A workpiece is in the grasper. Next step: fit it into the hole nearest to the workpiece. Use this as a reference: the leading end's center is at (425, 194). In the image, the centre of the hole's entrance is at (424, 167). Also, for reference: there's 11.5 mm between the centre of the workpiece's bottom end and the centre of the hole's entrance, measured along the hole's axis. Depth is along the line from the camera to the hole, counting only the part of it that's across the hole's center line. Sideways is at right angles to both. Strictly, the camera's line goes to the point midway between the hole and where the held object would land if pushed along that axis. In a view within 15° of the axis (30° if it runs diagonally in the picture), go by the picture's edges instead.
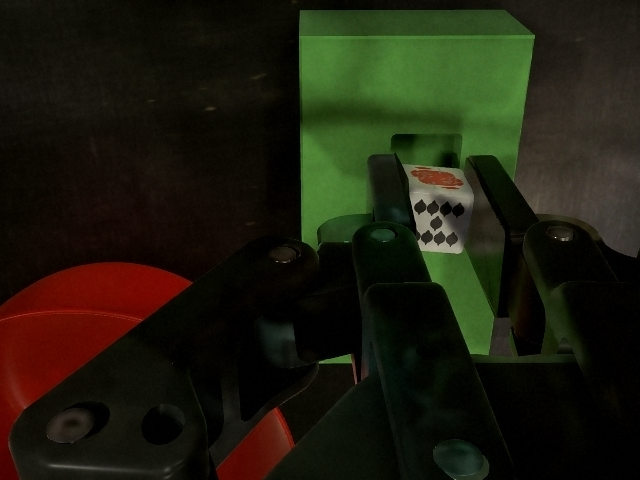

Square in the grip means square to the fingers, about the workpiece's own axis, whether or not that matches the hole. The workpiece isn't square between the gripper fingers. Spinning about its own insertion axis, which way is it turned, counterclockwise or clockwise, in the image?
clockwise

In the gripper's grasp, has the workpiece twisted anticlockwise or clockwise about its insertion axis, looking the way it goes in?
Clockwise

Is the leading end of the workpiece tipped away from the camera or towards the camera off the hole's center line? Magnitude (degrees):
1° away

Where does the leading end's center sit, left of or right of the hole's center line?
Left

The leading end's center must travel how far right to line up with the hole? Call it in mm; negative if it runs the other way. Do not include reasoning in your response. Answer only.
2.0

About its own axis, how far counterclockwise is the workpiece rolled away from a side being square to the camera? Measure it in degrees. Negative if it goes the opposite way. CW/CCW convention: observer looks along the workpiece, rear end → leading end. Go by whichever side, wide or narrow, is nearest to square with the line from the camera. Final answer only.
-27

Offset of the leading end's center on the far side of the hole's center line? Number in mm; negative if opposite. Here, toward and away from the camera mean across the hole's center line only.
1.7

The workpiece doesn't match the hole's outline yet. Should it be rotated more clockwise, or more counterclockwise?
It should be rotated more counterclockwise.

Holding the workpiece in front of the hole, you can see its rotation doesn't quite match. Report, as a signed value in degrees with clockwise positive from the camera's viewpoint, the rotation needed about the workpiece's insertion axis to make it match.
-6 degrees

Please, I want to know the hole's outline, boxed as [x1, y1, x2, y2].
[387, 133, 463, 199]

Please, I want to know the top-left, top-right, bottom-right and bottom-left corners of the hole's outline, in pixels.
(390, 133), (463, 133), (456, 198), (387, 199)

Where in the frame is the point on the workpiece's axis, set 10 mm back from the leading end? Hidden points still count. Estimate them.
(431, 212)

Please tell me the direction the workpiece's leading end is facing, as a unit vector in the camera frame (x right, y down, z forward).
[-0.02, -0.48, 0.88]

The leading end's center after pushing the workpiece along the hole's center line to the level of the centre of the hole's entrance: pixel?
(418, 175)

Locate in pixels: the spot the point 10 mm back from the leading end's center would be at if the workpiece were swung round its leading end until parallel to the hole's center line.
(431, 212)
